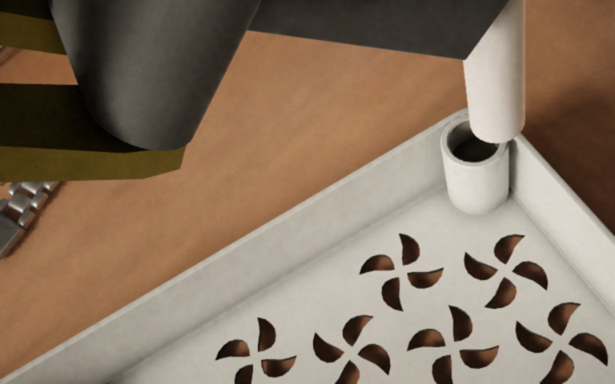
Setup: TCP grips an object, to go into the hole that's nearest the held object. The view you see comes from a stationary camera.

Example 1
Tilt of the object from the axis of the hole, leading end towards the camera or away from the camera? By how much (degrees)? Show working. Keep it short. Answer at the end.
If it were straight, the object would be seen about 34° from end-on
It's seen about 35° from end-on
Its top leans 35 - 34 = 1° away from the camera, so its leading end points towards the camera
Answer: towards, 1°

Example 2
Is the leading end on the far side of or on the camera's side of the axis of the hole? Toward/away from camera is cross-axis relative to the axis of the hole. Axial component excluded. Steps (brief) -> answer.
Leading end at [497, 121], hole at [474, 139]
Gap along the axis ≈ 8.8 mm
Pushed straight in, it lands at [497, 142]
Its miss has a component of 4.7 px towards the camera
Scale that way ≈ 3.48 px/mm
Offset = 4.7 / 3.48 = 1.4 mm
Answer: camera's side

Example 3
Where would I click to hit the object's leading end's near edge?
[498, 144]

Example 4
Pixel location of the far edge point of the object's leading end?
[495, 100]

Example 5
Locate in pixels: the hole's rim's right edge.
[500, 137]

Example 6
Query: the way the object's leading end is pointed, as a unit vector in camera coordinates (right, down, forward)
[0.25, 0.49, 0.83]

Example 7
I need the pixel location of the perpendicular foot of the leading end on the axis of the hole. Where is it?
[472, 118]

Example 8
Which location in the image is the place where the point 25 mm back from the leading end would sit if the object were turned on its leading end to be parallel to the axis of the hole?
[494, 51]
